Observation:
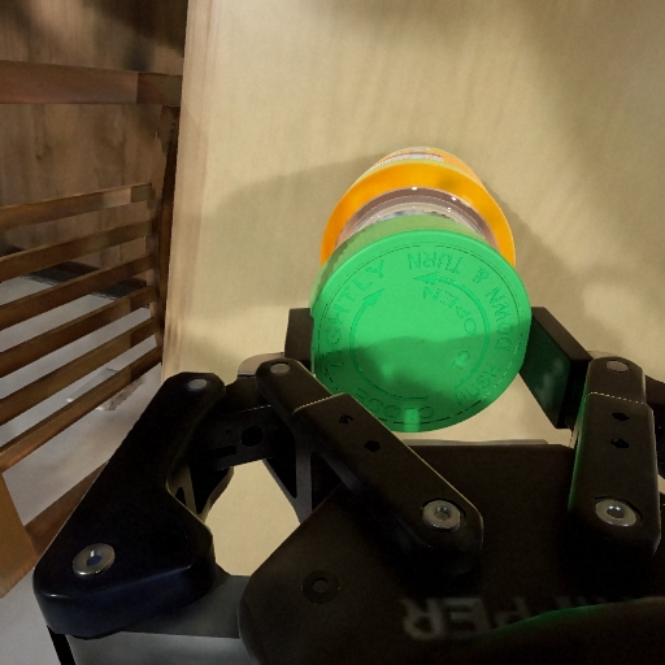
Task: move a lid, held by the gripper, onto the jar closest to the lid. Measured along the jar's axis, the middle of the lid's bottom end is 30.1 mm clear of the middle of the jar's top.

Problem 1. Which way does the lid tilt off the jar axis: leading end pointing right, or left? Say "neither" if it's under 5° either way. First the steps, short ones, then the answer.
Leading end at (410, 317)
10 mm back along its center line: (415, 329)
If it were straight, that would be at (408, 328)
The difference has a component of 6.2 px right
At about 3.12 px/mm, that's 6.2 / 3.12 = 2.0 mm
Its rear end leans asin(2.0 / 10) = 12° that way, so its leading end points left
Answer: Left
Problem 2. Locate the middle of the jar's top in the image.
(413, 289)
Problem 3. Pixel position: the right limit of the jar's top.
(494, 296)
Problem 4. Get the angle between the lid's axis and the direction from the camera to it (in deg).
25°
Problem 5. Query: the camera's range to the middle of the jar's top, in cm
20.4 cm
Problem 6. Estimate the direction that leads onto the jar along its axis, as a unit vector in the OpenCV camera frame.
[0.18, -0.39, 0.90]
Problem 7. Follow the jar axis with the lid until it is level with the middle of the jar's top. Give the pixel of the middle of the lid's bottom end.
(413, 289)
